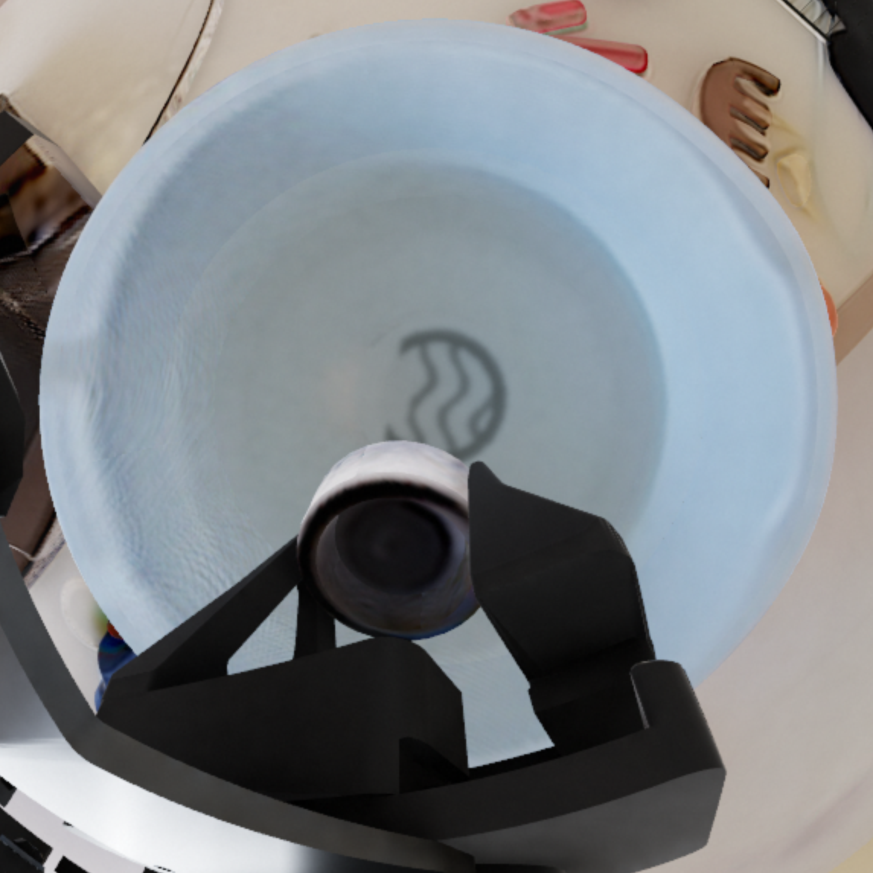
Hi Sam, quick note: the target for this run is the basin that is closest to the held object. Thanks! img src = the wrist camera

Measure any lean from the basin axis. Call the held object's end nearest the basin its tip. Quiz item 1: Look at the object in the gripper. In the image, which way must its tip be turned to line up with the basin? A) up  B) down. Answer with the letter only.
B
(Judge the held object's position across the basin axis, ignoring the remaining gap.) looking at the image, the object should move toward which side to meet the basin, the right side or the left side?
the right side
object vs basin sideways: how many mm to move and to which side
6.1 mm, right
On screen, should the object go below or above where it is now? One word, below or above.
above
